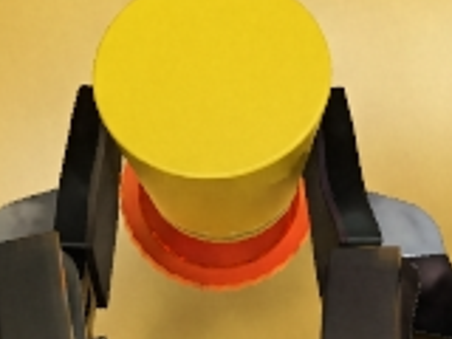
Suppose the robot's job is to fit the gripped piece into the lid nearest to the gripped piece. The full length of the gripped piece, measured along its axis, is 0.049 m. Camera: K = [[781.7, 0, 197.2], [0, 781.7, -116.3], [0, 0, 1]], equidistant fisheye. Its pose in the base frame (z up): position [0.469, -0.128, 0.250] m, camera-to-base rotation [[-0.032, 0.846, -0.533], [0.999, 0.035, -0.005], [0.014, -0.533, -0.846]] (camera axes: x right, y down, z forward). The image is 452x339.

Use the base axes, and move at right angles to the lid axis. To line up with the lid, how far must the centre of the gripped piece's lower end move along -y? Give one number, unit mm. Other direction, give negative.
0.2
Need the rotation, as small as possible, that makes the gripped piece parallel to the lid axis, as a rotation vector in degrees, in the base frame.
[-5, 11, 0]
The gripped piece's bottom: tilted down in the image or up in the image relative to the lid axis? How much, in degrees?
down, 11 degrees
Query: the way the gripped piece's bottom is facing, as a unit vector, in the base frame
[0.19, 0.09, -0.98]
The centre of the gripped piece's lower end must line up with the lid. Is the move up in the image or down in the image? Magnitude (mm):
down, 1.6 mm
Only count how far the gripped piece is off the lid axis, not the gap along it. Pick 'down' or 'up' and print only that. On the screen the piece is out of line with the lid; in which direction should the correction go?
down
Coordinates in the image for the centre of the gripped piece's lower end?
(223, 171)
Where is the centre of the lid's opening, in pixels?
(219, 190)
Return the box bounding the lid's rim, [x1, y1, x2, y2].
[140, 115, 298, 267]
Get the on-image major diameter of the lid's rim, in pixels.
159 px
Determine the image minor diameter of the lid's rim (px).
150 px
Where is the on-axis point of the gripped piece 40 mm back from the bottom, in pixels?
(213, 90)
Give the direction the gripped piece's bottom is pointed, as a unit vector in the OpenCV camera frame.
[0.07, 0.68, 0.73]
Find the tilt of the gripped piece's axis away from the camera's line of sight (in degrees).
22 degrees
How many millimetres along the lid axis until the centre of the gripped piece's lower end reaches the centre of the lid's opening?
Can't tell exactly when looking along the axis: about 6 to 26 mm. A side view would settle it.
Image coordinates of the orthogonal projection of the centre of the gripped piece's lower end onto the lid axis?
(222, 178)
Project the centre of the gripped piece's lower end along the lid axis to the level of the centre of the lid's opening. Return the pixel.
(220, 183)
